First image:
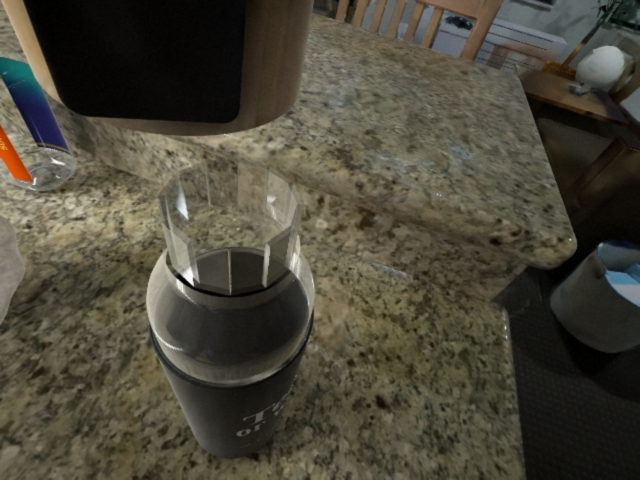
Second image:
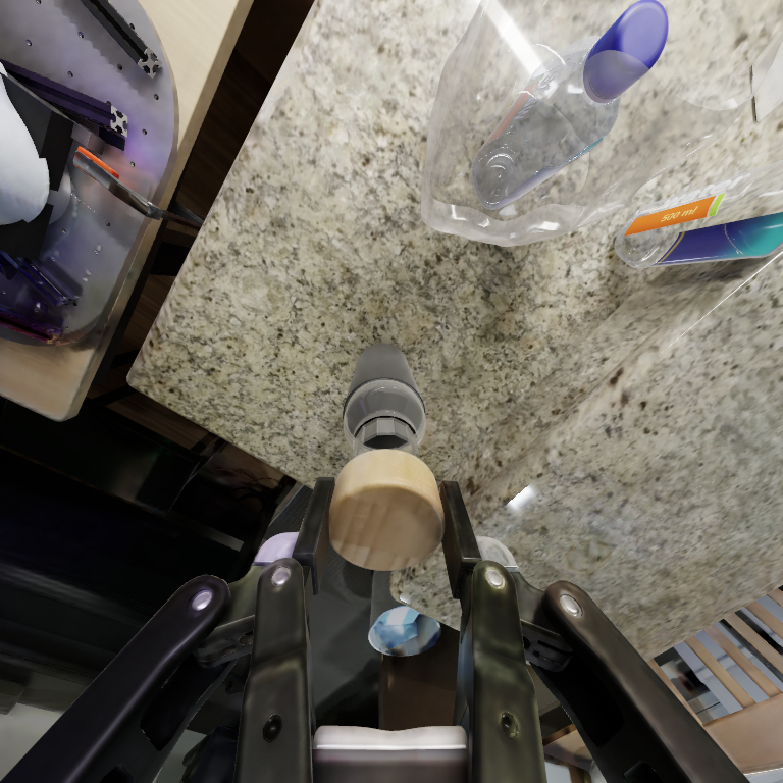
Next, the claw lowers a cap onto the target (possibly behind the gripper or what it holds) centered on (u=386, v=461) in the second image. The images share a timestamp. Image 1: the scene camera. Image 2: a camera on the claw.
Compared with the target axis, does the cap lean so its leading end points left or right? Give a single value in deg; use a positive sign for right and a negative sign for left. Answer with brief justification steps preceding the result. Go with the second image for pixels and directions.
Leading end at (385,491)
20 mm back along its center line: (385,525)
If it were straight, that would be at (387,524)
The difference has a component of 1.2 px left
At about 2.4 px/mm, that's 1.2 / 2.4 = 0.5 mm
Its tail end leans asin(0.5 / 20) = 1° that way, so its leading end points right
Final answer: +1

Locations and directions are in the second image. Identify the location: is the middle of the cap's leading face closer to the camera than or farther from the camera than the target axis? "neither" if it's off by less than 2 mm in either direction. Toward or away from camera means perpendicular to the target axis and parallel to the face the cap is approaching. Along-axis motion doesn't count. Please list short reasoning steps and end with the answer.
The second image: leading end at (385,491), target at (386,461)
The first image: leading end at (182,70), target at (233,199)
Let g be the gap along the axis, d the offset away from the second image's camera, and s the offset to the right in the second image
s ≈ -0.8 mm
In the second image it looks 13.8 mm out along the axis: 0.58 g + 0.81 d = 13.8
In the first image it looks -10.0 mm across the axis (right is positive): 0.98 d - 0.21 s = -10.0
Solving: g = 38.3 mm, d = -10.4 mm
Final answer: closer

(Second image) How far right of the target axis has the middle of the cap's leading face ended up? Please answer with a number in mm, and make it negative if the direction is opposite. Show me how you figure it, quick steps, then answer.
Leading end at (385,491), target at (386,461)
Gap along the axis ≈ 38.5 mm
Pushed straight on, it lands at (384,447)
Its miss has a component of 1.3 px left
Scale that way ≈ 1.59 px/mm
Offset = 1.3 / 1.59 = 0.8 mm
Final answer: -0.8
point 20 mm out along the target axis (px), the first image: (232,142)
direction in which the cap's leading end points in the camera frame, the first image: [-0.20, 0.64, 0.74]
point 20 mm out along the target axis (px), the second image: (387,482)
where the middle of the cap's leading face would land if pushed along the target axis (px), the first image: (199,205)
